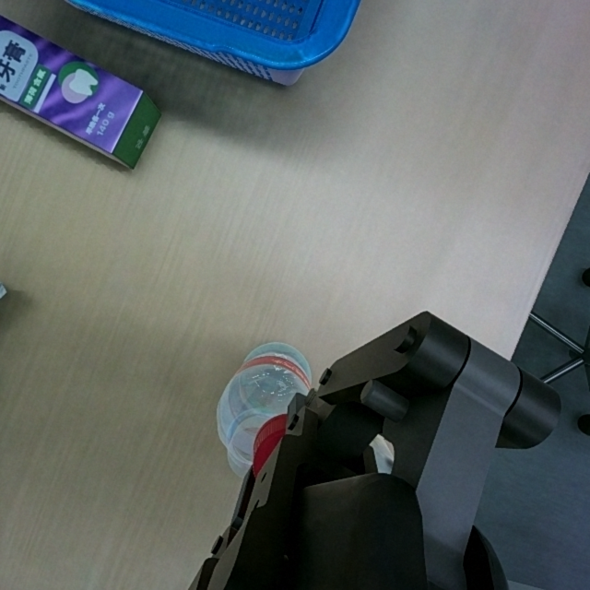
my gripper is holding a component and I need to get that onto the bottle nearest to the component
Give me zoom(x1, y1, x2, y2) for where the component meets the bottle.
zoom(140, 300, 360, 520)
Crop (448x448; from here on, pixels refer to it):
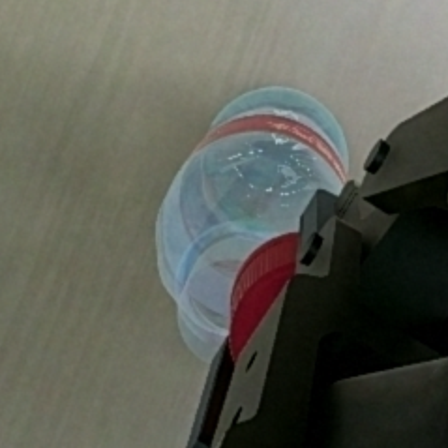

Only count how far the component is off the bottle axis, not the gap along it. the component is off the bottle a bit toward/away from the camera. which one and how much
toward, 13 mm

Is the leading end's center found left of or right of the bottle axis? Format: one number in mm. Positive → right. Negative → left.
14

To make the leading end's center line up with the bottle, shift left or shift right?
Left

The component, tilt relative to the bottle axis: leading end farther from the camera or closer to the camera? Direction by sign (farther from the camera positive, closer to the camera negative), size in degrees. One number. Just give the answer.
-1

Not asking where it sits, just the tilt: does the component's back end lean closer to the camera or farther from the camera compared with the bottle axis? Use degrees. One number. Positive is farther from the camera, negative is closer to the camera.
1

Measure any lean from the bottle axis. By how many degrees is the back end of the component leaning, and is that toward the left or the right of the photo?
4°, toward the right.

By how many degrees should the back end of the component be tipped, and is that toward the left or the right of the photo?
4°, toward the left.
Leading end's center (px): (303, 301)
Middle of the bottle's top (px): (240, 287)
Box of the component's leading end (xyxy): [230, 230, 374, 371]
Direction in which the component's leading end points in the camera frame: [-0.06, -0.06, 1.00]
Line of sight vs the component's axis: 26°
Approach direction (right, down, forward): [0.01, -0.02, 1.00]
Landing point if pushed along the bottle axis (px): (306, 246)
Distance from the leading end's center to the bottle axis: 19 mm
